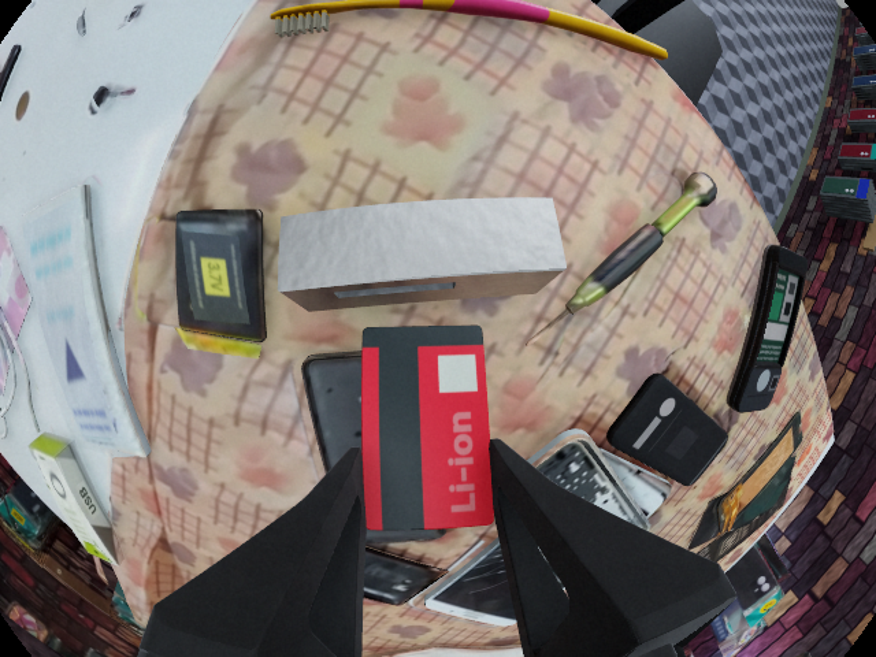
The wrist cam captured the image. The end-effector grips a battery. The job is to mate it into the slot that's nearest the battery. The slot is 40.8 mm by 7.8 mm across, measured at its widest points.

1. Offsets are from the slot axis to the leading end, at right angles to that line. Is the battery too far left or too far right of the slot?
right
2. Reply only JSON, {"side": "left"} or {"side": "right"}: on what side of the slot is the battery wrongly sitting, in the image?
{"side": "right"}
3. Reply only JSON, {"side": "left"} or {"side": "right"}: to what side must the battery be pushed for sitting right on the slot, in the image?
{"side": "left"}
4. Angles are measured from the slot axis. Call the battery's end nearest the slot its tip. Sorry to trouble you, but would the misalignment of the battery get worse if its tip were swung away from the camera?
Yes
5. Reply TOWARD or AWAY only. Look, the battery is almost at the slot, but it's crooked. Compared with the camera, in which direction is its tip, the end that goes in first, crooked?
AWAY
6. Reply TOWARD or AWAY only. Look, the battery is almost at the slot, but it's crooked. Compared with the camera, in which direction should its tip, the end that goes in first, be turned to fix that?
TOWARD
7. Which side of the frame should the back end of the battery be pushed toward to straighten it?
Right
